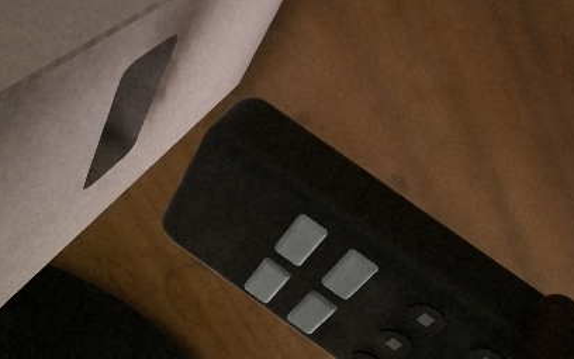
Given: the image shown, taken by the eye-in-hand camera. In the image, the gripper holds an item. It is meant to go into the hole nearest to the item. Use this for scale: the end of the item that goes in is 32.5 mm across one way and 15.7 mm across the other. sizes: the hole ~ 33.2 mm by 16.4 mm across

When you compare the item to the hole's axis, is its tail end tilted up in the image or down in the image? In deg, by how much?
0°
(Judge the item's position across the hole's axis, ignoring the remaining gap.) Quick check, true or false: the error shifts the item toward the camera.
False
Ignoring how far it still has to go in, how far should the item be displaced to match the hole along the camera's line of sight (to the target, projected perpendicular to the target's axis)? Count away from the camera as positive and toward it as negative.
-4.6 mm
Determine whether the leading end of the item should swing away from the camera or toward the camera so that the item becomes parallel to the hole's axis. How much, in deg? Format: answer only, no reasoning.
0°
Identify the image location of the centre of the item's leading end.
[196, 159]
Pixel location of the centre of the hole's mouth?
[129, 115]
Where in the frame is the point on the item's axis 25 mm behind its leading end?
[305, 237]
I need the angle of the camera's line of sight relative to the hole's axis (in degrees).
74
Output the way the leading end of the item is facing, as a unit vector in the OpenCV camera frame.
[-0.82, -0.57, 0.05]
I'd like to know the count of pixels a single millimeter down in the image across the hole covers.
5.6
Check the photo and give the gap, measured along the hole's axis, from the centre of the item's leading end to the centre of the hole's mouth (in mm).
13.9
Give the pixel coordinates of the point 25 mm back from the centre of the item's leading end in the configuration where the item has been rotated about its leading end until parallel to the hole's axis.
[305, 237]
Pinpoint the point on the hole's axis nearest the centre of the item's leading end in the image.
[191, 159]
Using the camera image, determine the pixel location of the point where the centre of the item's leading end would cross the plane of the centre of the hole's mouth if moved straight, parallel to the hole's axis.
[136, 116]
